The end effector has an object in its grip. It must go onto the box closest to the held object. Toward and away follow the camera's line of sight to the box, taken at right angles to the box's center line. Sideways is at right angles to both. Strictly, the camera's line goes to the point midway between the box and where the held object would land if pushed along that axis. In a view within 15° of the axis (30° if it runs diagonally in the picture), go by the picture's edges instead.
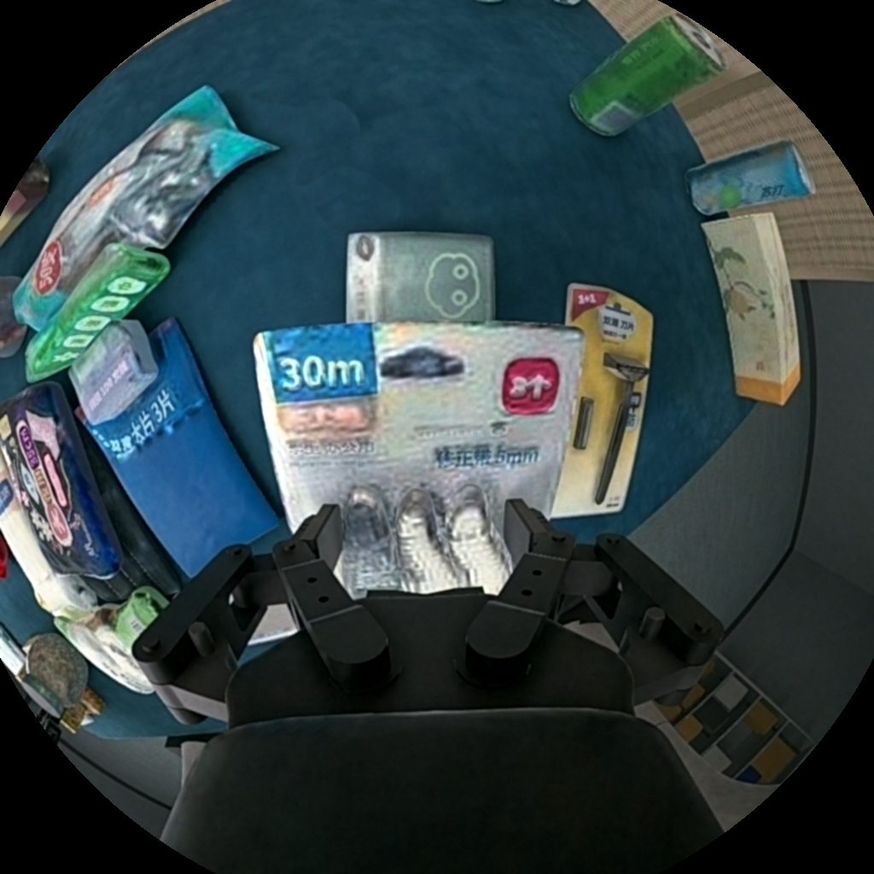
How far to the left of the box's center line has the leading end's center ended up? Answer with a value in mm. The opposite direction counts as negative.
+5.1

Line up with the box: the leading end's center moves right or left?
Right

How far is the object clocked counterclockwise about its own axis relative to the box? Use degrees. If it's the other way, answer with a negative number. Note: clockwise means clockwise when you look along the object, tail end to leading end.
+1

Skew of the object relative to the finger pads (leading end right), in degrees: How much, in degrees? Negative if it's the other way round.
-1

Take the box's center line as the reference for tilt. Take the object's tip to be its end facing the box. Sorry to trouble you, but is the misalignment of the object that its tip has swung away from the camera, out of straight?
No

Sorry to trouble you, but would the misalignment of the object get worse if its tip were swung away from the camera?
No

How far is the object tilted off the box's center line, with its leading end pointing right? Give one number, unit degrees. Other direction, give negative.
+12

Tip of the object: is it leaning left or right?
Right.

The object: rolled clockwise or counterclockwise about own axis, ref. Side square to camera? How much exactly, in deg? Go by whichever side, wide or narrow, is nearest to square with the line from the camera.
1 degree clockwise
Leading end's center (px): (424, 521)
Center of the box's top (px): (423, 495)
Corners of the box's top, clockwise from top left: (344, 228), (495, 237), (477, 649), (376, 665)
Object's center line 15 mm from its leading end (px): (425, 542)
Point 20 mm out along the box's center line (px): (431, 511)
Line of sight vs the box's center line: 26 degrees
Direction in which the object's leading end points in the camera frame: [-0.06, -0.39, 0.92]
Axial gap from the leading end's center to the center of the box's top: 28.3 mm
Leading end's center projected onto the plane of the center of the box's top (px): (414, 496)
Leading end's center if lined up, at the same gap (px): (435, 519)
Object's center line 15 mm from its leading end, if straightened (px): (430, 537)
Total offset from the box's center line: 5.3 mm
